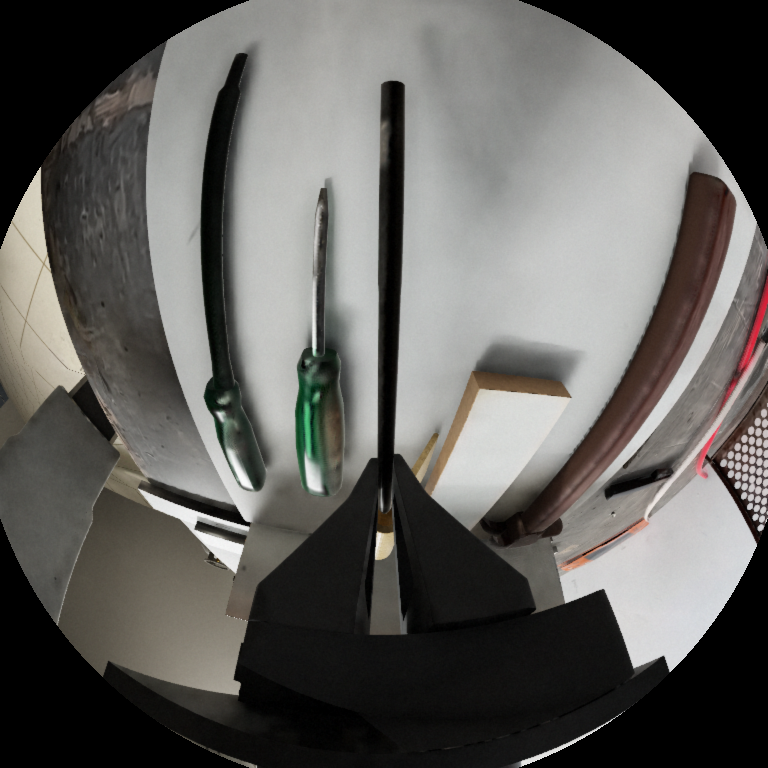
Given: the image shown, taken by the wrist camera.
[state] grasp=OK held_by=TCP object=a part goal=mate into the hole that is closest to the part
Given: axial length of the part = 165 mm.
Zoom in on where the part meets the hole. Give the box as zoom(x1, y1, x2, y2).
zoom(340, 460, 440, 560)
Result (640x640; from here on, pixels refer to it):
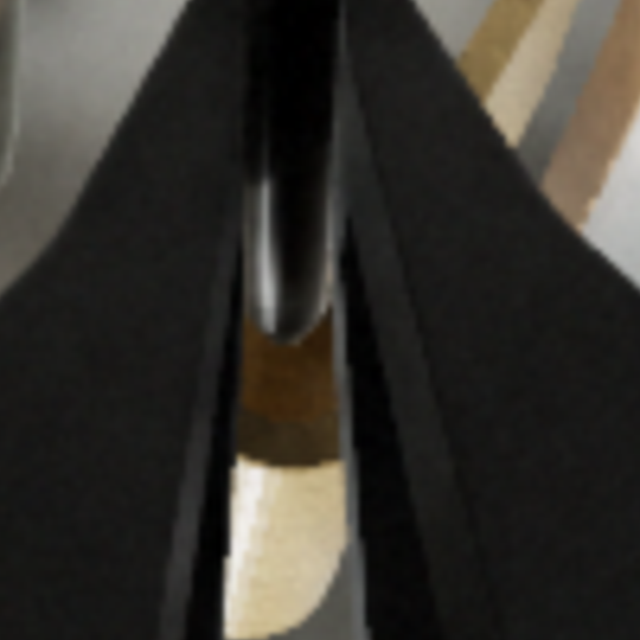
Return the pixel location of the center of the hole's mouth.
[289, 365]
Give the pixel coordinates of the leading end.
[283, 337]
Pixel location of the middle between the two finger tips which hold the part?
[289, 47]
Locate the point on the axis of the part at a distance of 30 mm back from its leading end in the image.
[290, 64]
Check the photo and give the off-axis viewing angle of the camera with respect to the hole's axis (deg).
26°
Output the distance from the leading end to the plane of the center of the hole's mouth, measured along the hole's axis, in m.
0.0018 m
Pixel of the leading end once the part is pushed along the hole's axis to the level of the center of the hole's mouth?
[281, 347]
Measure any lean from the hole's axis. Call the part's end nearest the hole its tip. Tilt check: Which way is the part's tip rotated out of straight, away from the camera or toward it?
The tip is rotated 9° toward the camera.
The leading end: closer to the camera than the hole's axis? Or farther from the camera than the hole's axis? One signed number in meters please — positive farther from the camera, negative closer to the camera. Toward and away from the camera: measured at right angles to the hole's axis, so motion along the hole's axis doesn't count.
+0.0014
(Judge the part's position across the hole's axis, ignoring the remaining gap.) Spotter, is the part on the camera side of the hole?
No
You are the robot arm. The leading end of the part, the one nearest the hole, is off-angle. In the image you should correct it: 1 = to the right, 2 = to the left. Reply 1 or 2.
2
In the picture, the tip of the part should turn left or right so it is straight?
left
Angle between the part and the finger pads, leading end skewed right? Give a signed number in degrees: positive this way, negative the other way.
0
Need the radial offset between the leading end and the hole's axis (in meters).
0.0016 m
